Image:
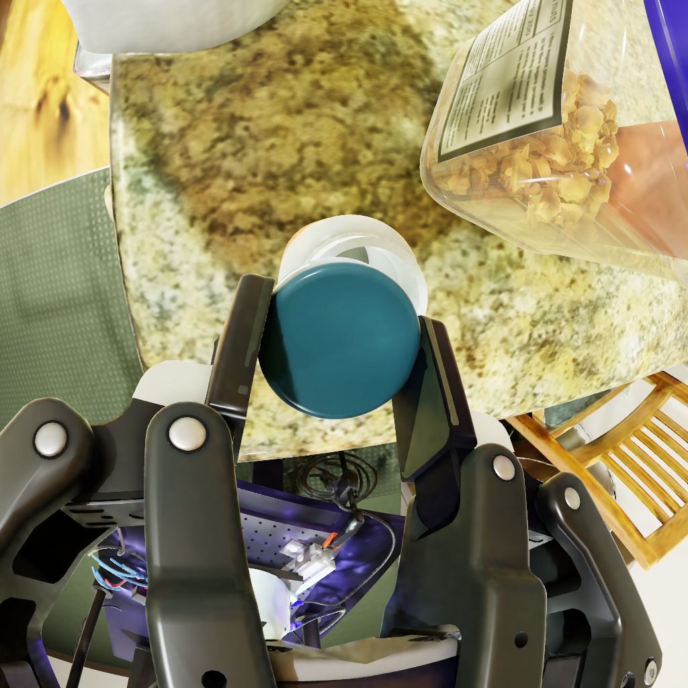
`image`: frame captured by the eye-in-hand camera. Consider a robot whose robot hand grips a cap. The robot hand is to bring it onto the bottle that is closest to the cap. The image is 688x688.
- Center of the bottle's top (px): (366, 302)
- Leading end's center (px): (334, 330)
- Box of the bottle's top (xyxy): [301, 237, 427, 363]
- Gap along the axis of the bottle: 5 mm
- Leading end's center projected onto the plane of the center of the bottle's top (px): (331, 325)
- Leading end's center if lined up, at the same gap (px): (371, 306)
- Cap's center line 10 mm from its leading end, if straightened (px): (339, 342)
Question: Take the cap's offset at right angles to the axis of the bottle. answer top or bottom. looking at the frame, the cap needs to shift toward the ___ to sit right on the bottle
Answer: top
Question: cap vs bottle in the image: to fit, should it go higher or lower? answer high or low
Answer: high
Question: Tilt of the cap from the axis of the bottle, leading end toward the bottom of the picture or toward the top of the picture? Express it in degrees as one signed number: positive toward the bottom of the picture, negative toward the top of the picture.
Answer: -0.8
